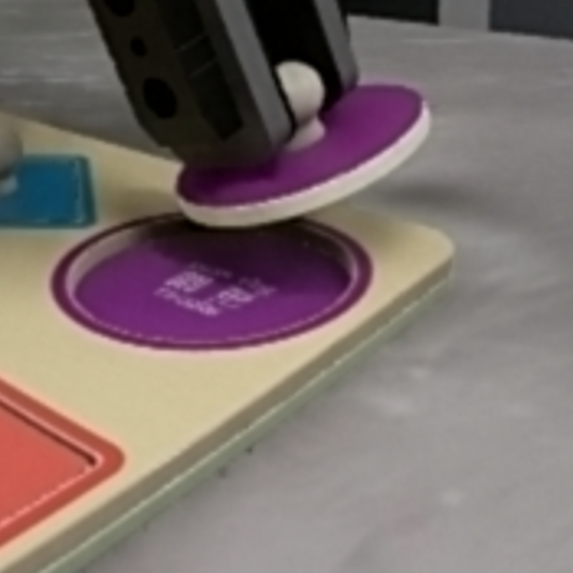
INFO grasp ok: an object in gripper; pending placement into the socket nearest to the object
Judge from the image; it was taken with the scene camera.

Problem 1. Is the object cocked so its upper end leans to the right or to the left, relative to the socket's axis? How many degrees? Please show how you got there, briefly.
Lower end at (304, 157)
10 mm back along its center line: (283, 101)
If it were straight, that would be at (303, 97)
The difference has a component of 20.0 px to the left
At about 6.33 px/mm, that's 20.0 / 6.33 = 3.2 mm
Its upper end leans asin(3.2 / 10) = 19° that way, so its lower end points to the right
=> 19° left
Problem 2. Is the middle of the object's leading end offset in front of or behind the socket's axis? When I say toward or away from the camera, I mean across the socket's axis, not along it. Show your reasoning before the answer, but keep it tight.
Lower end at (304, 157), socket at (211, 269)
Gap along the axis ≈ 13.0 mm
Pushed straight in, it lands at (306, 232)
Its miss has a component of 33.6 px away from the viewer
Scale that way ≈ 2.61 px/mm
Offset = 33.6 / 2.61 = 12.9 mm
=> Behind
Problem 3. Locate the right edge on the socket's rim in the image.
(353, 263)
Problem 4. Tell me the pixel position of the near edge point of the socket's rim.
(207, 340)
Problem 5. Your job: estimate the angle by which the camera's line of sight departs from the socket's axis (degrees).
65
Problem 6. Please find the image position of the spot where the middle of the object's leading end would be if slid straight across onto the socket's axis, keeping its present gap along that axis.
(205, 189)
